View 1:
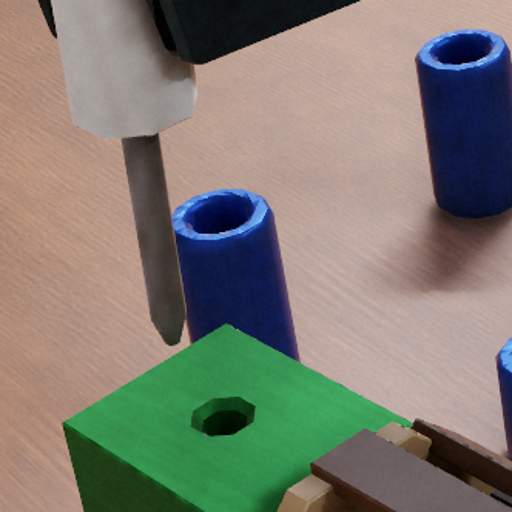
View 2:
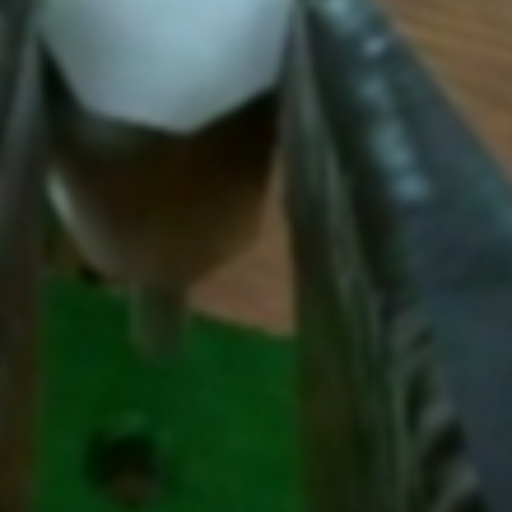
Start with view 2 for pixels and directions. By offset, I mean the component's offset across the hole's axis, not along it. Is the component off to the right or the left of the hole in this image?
The right
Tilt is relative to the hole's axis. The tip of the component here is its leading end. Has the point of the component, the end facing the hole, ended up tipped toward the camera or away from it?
Away from it
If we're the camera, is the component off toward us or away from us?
away from us
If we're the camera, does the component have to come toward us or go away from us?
toward us
